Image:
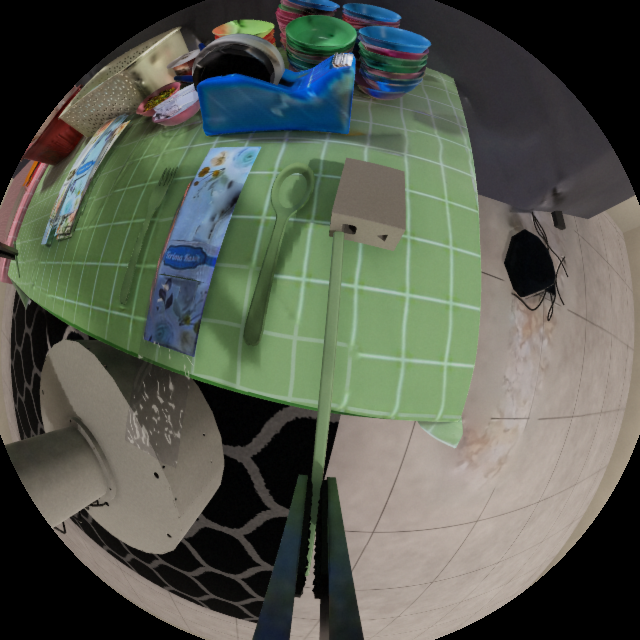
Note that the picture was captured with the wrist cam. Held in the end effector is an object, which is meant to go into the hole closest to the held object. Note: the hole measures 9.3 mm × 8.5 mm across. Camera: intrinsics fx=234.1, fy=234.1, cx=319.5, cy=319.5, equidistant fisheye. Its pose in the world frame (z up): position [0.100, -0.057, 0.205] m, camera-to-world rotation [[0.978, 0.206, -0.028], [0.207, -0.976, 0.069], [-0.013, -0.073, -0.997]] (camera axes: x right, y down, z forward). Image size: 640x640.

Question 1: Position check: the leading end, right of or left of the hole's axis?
left

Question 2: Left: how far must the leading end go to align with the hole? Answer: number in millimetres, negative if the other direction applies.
-5

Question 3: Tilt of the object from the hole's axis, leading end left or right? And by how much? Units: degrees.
left, 6 degrees

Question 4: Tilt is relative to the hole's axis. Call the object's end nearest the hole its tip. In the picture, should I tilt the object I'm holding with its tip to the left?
No

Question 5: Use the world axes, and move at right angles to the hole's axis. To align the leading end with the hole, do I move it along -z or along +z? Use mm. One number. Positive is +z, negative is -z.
4

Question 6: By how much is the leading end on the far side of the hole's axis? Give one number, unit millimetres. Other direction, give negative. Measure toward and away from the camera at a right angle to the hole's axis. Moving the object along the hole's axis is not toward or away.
4

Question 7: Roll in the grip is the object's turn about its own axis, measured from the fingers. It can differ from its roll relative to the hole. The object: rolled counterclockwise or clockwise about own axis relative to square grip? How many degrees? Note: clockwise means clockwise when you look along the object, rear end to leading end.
Hard to tell from this view: somewhere between 8 degrees clockwise and 26 degrees counterclockwise. A closer look or another angle would help.

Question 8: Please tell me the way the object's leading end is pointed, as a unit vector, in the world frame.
[-0.11, 0.95, -0.30]

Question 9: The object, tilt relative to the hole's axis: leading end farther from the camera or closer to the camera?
farther

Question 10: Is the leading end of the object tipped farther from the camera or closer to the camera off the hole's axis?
farther

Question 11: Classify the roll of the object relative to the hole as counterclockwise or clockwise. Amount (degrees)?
Can't tell exactly from this view: probably between 21 degrees clockwise and 12 degrees counterclockwise. I'd look again from closer, or from another side.

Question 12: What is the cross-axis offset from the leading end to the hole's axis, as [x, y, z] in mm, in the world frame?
[5.1, 0.9, 4.0]

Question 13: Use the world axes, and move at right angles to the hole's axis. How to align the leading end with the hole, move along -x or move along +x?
+x

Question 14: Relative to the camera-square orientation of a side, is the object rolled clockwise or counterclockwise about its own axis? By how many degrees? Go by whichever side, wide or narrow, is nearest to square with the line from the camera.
Unclear from this view: somewhere between 22 degrees clockwise and 11 degrees counterclockwise. A closer look or another angle would help.

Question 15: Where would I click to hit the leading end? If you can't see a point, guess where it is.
[339, 233]

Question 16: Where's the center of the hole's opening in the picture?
[348, 229]

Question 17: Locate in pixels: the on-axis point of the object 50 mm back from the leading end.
[333, 308]

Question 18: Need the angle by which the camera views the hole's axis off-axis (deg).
50 degrees

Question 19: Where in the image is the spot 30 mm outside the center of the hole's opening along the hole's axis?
[340, 271]

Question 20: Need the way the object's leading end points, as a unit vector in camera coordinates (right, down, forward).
[0.10, -0.93, 0.36]

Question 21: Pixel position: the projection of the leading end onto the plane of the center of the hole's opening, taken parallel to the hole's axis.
[339, 231]
